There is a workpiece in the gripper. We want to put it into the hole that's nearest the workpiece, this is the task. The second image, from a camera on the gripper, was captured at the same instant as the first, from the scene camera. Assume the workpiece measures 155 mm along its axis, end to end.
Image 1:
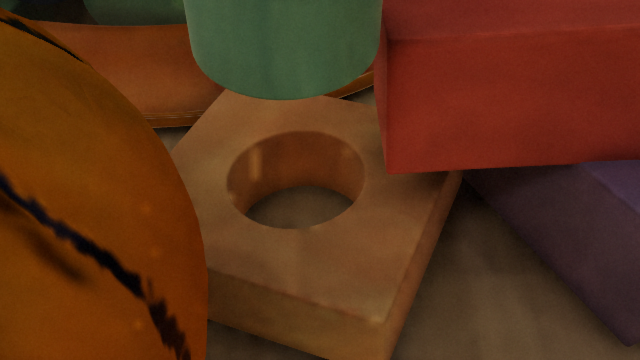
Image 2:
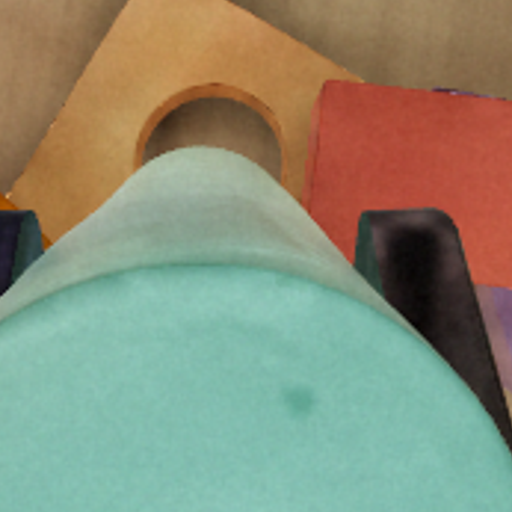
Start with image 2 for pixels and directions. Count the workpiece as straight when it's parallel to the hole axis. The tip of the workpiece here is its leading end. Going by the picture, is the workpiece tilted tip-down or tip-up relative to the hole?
tip-up
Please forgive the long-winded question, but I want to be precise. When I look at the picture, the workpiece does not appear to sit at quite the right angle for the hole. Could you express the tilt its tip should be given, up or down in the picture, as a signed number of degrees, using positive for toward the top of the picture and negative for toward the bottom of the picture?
-7°
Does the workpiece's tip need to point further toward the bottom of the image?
Yes
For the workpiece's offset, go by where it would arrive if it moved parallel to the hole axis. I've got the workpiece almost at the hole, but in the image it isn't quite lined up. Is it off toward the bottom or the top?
bottom
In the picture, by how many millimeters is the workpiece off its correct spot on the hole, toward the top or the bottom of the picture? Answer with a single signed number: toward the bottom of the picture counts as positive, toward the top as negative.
+19 mm
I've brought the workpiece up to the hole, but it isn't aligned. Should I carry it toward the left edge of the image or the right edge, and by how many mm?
The right edge, 1 mm
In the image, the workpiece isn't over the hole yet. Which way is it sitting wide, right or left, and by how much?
Left, 1 mm
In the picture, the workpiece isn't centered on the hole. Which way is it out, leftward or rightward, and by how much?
Leftward, 1 mm
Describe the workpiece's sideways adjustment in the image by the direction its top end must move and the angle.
Left, 2°
